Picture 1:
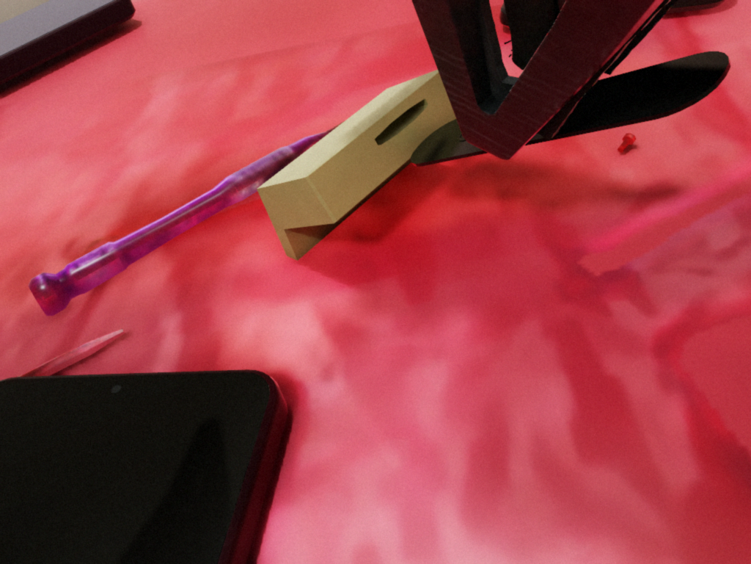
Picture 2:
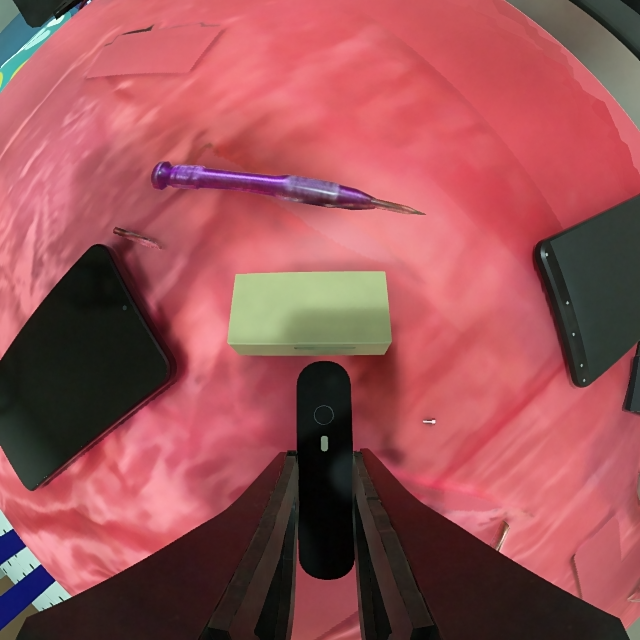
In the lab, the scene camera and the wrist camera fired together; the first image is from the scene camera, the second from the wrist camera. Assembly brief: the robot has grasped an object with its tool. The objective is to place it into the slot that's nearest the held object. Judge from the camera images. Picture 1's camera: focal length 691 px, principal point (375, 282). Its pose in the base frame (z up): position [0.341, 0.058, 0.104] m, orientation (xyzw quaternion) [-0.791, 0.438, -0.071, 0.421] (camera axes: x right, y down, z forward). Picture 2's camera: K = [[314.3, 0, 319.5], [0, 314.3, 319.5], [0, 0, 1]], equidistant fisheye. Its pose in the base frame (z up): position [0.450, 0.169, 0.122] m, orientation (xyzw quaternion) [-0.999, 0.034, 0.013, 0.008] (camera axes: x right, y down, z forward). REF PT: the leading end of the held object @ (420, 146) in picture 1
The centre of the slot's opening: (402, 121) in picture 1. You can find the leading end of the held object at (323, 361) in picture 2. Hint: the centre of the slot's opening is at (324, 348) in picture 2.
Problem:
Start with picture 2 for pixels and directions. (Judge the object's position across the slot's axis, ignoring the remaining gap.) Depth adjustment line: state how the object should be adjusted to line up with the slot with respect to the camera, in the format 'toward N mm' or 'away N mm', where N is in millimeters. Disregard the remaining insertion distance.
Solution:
toward 7 mm
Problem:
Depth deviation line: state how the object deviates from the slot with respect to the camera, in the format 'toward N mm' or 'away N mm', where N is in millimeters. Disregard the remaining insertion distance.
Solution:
away 7 mm
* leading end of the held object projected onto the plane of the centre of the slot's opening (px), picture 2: (323, 354)
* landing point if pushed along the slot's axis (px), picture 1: (414, 148)
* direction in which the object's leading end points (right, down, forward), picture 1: [-0.59, -0.01, 0.81]
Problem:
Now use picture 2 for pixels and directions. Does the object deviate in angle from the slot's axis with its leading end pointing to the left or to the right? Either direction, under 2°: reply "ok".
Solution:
ok
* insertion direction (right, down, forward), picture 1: [-0.57, -0.01, 0.82]
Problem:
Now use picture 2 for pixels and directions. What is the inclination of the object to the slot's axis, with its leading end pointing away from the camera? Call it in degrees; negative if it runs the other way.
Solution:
-1
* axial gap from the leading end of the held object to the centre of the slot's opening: 2 mm
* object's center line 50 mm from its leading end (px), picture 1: (598, 104)
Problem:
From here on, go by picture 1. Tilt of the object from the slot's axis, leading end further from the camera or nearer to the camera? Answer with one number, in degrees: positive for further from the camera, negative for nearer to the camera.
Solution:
-1
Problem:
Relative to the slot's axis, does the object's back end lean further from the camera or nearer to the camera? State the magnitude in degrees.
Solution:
further, 1°
